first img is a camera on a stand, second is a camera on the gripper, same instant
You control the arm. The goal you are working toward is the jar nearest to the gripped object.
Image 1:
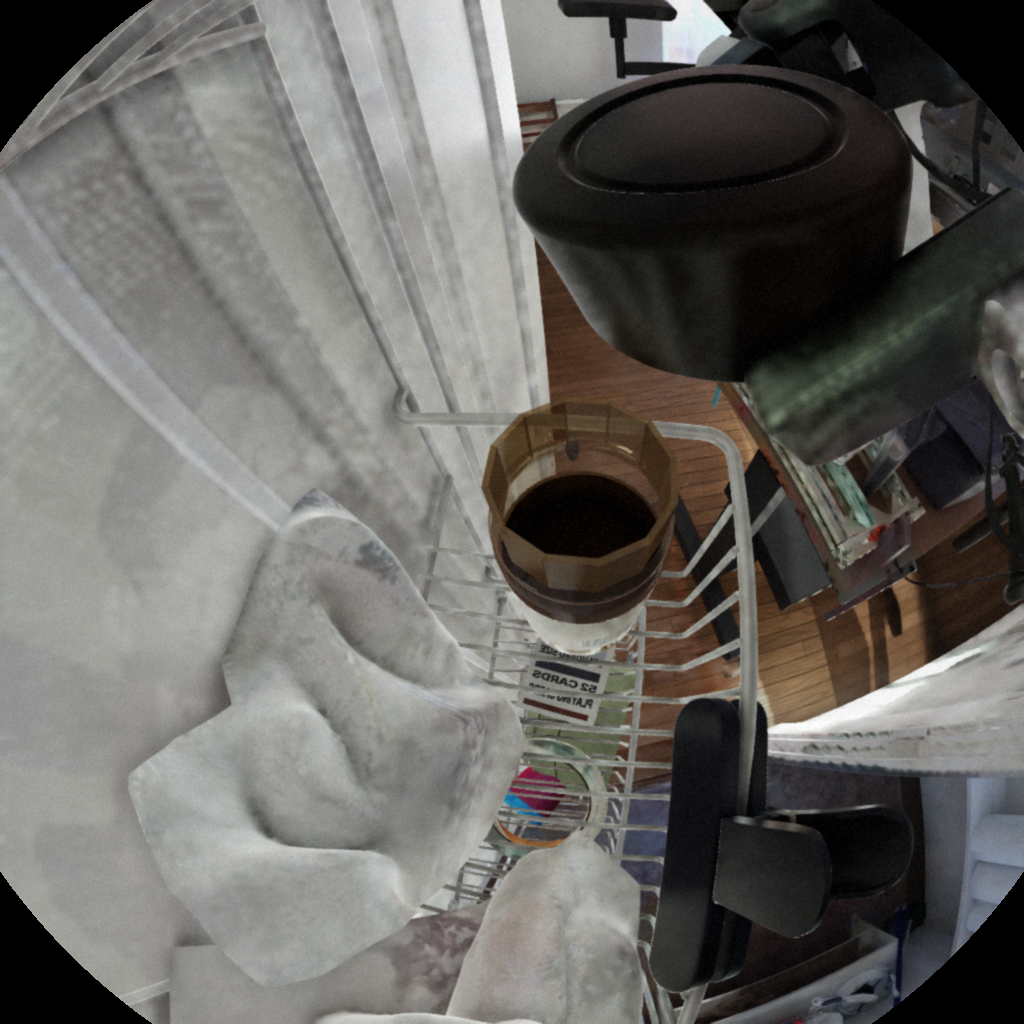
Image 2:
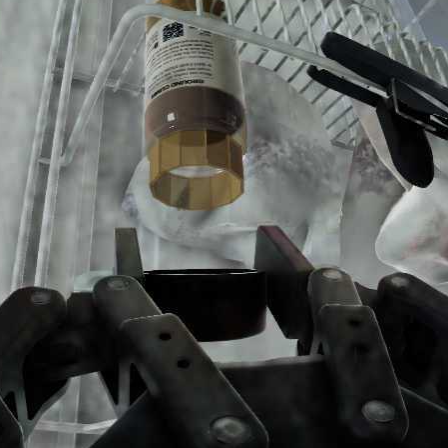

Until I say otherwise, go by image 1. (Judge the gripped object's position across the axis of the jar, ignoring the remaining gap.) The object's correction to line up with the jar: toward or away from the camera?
Toward

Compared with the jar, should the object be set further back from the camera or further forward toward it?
Further forward

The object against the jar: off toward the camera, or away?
away

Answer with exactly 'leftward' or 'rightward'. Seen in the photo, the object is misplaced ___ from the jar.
rightward

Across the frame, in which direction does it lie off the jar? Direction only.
right

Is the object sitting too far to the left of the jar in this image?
No

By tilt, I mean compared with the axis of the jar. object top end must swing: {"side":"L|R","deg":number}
{"side":"R","deg":19}

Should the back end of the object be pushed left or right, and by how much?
Right, 19°

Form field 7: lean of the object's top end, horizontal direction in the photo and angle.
Left, 19°

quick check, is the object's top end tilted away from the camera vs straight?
no

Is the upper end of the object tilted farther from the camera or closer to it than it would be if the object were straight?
closer
